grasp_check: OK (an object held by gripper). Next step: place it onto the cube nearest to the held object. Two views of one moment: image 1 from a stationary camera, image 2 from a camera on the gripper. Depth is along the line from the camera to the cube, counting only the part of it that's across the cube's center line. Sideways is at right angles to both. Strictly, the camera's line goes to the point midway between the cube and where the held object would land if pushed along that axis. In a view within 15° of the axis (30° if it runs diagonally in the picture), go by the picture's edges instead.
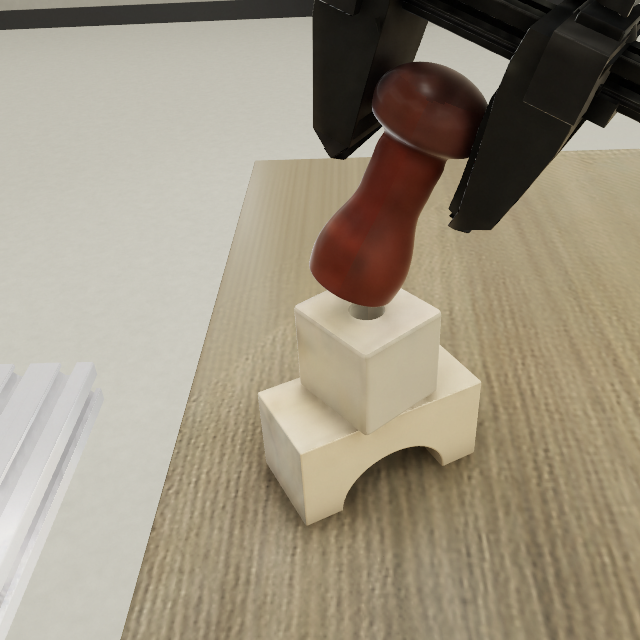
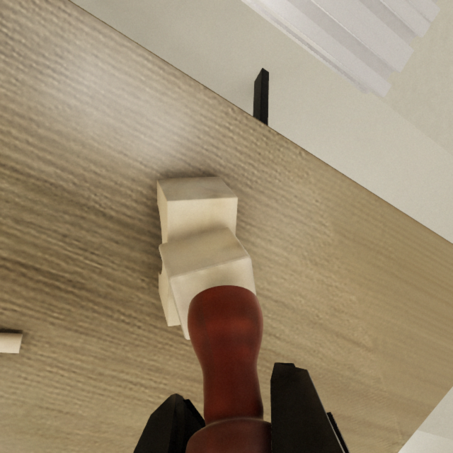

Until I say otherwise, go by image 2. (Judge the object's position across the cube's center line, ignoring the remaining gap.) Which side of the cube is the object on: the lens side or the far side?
the lens side
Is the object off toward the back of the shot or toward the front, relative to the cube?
Toward the front
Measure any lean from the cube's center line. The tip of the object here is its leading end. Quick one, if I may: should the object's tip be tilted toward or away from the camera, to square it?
Away
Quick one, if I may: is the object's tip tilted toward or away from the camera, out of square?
Toward
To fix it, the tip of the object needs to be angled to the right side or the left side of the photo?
It needs to be angled to the left side.
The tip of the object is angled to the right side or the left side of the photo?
It is angled to the right side.
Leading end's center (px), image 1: (350, 280)
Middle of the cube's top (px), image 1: (367, 307)
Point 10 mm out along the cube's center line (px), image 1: (367, 276)
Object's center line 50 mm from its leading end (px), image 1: (437, 100)
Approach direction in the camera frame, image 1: [0.05, 0.82, 0.57]
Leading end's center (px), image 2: (223, 304)
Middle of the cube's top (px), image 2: (217, 300)
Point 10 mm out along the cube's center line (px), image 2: (224, 316)
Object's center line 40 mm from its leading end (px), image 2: (235, 428)
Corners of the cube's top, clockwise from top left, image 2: (169, 279), (251, 256), (260, 319), (184, 342)
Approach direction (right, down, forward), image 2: [-0.28, -0.40, 0.88]
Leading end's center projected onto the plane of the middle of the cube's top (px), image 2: (215, 288)
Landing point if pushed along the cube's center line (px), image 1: (351, 315)
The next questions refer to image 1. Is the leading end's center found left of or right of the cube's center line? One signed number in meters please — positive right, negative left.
-0.0043
